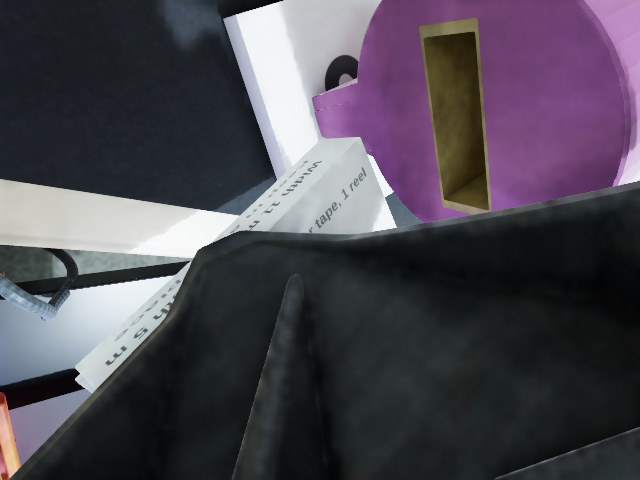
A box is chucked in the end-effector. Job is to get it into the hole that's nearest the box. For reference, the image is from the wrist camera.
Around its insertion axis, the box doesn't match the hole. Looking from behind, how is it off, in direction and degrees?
Counter-clockwise by 2°

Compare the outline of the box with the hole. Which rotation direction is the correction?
Clockwise

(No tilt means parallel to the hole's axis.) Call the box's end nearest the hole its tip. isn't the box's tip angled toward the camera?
no

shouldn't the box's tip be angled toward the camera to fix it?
yes
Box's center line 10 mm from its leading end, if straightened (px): (345, 217)
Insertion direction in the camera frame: [0.77, -0.48, 0.42]
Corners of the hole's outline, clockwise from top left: (422, 37), (476, 30), (488, 210), (444, 200)
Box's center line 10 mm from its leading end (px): (352, 222)
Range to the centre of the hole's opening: 12.8 cm

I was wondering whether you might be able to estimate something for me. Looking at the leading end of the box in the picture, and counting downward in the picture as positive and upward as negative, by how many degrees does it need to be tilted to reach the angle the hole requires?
+15°

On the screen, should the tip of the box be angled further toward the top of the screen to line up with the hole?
No

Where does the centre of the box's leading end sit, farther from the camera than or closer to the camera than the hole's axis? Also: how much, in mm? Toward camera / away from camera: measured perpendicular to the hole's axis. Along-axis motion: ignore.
Farther, 27 mm

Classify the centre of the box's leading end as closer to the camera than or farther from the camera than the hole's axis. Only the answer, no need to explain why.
Farther
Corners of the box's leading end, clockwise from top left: (321, 137), (362, 134), (410, 260), (373, 254)
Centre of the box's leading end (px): (368, 202)

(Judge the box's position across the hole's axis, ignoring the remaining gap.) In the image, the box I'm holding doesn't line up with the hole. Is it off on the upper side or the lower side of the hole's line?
lower

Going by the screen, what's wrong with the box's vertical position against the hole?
It's low
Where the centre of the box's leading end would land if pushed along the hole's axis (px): (411, 176)
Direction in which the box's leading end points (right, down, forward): [0.57, -0.66, 0.49]
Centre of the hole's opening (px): (457, 128)
